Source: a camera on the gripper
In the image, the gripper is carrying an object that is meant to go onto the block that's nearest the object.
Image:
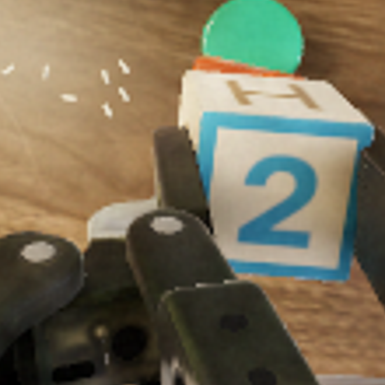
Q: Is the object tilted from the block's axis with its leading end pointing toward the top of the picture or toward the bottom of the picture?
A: up

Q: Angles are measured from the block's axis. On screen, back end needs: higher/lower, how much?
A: Higher, 12.1°

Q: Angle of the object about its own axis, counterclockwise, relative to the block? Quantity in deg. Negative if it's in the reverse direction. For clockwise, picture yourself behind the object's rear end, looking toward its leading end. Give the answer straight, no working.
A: 7.7

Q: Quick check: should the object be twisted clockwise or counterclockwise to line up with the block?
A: clockwise

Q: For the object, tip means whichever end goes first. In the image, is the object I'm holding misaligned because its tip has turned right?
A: No

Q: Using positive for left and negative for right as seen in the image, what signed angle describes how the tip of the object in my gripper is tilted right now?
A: 8.2°

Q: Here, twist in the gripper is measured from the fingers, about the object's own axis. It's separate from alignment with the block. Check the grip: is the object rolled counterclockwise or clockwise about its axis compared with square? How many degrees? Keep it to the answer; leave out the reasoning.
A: clockwise, 6.9°

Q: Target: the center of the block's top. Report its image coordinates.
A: (245, 135)

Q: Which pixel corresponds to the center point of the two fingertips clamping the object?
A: (259, 169)

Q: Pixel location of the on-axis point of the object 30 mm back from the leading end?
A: (277, 198)

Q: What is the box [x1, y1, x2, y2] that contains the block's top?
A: [165, 55, 328, 216]

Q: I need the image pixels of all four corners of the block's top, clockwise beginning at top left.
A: (196, 55), (328, 87), (296, 216), (165, 182)

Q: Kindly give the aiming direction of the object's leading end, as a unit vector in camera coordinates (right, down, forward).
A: [0.02, -0.23, 0.97]

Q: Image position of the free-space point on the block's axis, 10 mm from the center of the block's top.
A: (247, 140)

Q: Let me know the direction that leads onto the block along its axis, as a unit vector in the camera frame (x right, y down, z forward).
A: [0.17, -0.02, 0.99]

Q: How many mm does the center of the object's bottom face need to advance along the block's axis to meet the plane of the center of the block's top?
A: Unclear from nearly end-on: roughly 0 to 16 mm. A side view would settle it.

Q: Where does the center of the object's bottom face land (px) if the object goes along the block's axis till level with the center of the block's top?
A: (246, 138)
